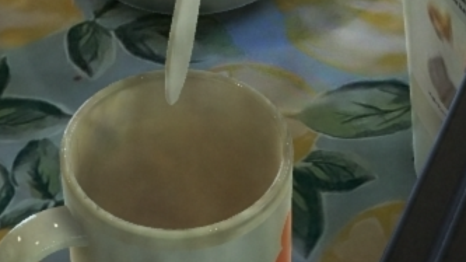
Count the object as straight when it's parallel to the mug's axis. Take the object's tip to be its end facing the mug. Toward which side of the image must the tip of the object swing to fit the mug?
Right
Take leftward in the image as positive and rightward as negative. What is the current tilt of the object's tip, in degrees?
8.8°
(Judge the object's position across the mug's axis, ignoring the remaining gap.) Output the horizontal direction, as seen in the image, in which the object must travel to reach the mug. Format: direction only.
right
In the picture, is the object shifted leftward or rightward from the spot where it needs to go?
It's shifted leftward.
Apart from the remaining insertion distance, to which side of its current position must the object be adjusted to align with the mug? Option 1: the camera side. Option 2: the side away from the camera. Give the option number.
1
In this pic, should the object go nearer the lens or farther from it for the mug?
Nearer
